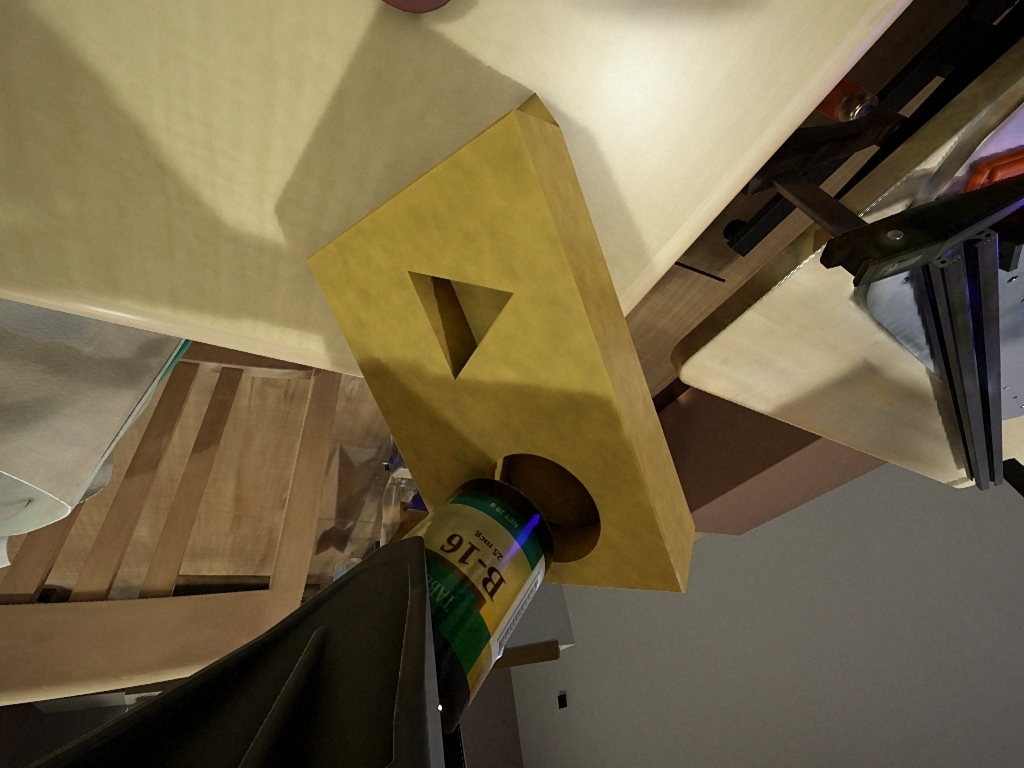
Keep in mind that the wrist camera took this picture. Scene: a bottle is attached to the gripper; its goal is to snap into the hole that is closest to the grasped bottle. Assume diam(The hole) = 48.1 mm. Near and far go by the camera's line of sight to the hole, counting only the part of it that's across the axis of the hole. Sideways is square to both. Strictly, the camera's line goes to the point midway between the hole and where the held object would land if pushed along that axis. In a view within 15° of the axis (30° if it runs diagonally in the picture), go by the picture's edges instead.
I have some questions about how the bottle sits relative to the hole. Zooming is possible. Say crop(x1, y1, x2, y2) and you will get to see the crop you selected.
crop(370, 330, 710, 670)
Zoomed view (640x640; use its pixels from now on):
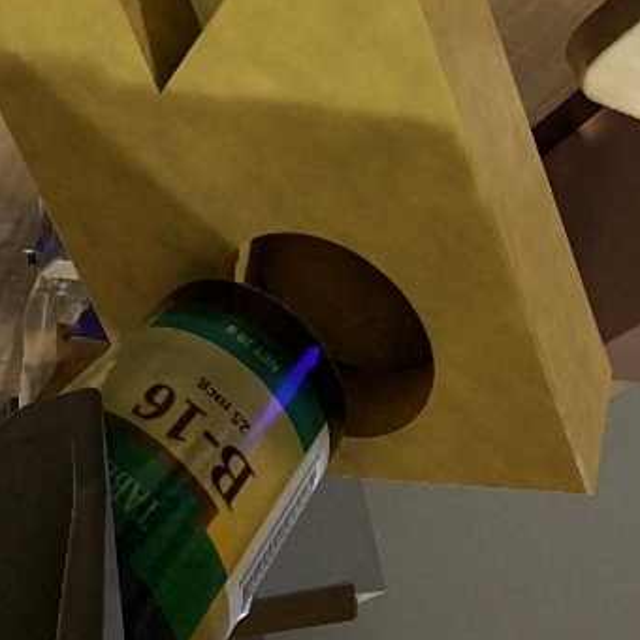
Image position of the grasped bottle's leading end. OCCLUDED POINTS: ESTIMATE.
(250, 369)
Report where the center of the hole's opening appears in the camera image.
(316, 338)
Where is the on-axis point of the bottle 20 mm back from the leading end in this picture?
(198, 433)
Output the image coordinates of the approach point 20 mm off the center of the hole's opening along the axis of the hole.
(270, 407)
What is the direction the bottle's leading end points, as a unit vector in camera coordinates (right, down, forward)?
[0.48, -0.33, 0.81]
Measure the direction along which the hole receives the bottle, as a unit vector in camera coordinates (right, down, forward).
[0.46, -0.36, 0.81]
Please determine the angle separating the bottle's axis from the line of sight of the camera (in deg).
50
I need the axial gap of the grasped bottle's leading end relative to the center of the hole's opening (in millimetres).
0.9
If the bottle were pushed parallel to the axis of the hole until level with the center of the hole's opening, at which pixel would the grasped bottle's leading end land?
(252, 367)
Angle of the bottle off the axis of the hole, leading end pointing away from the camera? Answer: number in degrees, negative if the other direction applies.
1
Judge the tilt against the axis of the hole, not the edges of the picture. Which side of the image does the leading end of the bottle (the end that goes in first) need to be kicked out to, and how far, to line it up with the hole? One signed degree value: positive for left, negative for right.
2°
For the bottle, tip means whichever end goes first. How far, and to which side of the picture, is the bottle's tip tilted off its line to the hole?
2° to the right
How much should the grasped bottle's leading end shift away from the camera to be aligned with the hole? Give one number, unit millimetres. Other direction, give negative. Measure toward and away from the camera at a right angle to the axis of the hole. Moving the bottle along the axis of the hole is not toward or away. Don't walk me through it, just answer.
-18.7
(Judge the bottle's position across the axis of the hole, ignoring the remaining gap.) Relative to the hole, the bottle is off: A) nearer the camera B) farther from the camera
B
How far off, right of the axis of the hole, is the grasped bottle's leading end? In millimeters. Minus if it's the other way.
-7.2
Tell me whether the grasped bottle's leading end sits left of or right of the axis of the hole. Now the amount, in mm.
7.2 mm left
